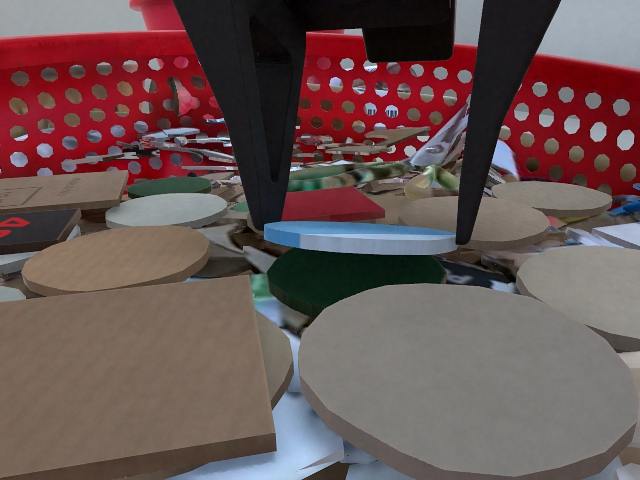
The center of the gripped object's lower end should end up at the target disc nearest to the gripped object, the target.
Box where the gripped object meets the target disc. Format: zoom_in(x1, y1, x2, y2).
zoom_in(170, 110, 510, 450)
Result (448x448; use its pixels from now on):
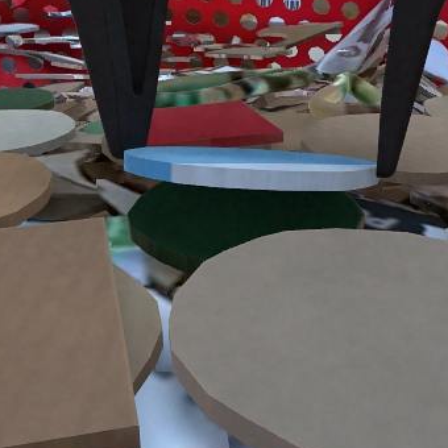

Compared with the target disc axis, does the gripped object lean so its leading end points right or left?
Left

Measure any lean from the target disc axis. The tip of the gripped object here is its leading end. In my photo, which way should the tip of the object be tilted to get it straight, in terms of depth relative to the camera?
Away from the camera

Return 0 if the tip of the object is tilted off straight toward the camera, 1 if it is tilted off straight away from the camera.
0

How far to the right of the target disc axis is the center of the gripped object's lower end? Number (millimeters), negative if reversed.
0
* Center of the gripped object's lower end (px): (247, 172)
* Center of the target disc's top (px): (246, 207)
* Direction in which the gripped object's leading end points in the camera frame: [-0.05, 0.99, 0.11]
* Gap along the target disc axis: 8 mm
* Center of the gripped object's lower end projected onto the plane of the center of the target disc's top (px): (247, 206)
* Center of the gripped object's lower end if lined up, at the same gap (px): (246, 174)
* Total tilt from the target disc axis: 15 degrees
